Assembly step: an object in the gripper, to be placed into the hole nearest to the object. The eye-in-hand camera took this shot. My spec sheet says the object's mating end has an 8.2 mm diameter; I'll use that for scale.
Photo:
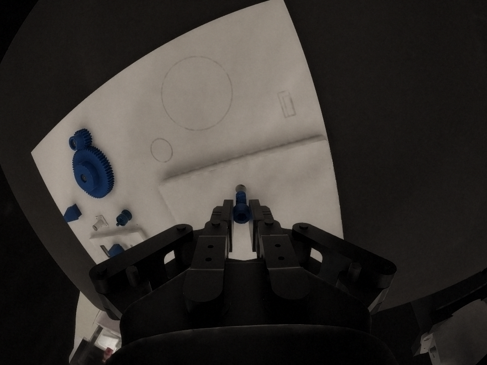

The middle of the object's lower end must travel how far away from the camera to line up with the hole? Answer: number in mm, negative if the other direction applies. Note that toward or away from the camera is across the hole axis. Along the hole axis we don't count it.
-3
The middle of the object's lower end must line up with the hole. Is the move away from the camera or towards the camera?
towards
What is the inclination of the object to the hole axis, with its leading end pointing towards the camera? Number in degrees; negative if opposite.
0
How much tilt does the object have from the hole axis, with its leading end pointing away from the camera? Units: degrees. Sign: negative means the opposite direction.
0
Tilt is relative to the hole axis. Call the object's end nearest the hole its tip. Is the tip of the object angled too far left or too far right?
Too far left
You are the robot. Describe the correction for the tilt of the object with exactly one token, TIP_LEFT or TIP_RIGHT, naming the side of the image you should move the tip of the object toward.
TIP_RIGHT
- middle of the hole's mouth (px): (240, 189)
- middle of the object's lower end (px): (240, 194)
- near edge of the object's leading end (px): (242, 190)
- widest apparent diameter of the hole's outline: 11 px
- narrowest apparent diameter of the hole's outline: 10 px
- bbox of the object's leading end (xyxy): [235, 190, 245, 199]
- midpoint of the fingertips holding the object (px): (241, 215)
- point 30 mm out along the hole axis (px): (233, 209)
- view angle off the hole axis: 30°
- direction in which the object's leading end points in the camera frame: [-0.02, -0.50, 0.87]
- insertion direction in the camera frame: [0.16, -0.44, 0.88]
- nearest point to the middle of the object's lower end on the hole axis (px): (240, 191)
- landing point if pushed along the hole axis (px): (241, 193)
